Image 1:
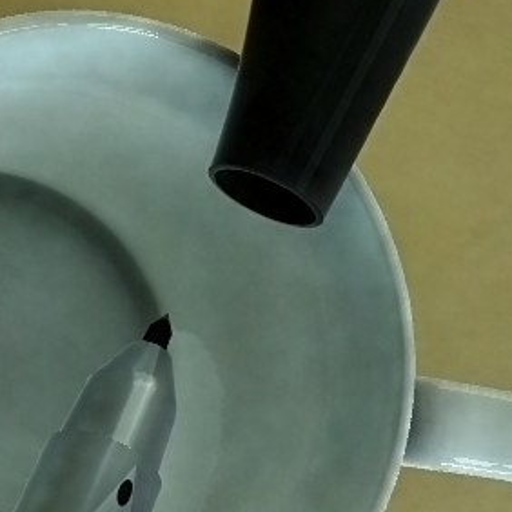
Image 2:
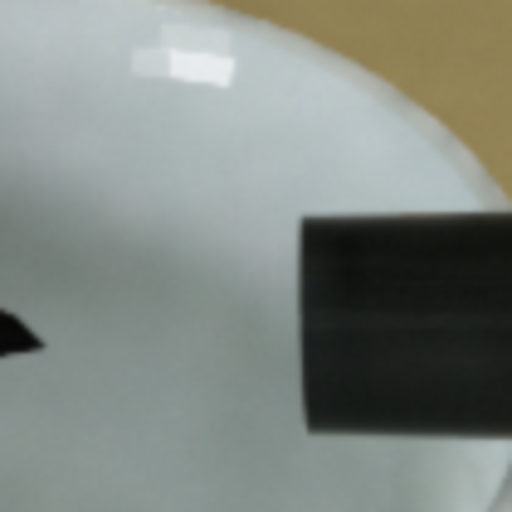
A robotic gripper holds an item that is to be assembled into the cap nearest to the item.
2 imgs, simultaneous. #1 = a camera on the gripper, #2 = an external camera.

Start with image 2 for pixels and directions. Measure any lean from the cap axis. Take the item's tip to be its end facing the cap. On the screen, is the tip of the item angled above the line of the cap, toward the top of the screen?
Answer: No
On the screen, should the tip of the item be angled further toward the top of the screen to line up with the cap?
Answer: Yes
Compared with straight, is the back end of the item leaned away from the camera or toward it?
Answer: Toward the camera
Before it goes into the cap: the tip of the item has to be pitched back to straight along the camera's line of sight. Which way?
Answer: Toward the lens
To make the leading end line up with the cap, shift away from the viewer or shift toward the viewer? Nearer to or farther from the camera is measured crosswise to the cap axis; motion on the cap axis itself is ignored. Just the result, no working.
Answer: Toward
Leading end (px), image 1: [168, 312]
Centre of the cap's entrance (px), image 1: [265, 197]
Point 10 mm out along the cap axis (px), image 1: [231, 265]
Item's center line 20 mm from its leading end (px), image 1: [114, 438]
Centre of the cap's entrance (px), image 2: [303, 325]
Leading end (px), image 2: [48, 348]
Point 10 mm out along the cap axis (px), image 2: [161, 328]
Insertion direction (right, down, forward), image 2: [0.99, -0.02, 0.11]
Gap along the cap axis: 18.4 mm
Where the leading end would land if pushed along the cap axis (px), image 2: [306, 343]
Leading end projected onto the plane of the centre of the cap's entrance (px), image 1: [230, 189]
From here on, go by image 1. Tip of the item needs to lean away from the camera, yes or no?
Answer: No
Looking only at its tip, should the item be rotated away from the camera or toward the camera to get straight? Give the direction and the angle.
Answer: Toward the camera, 22°
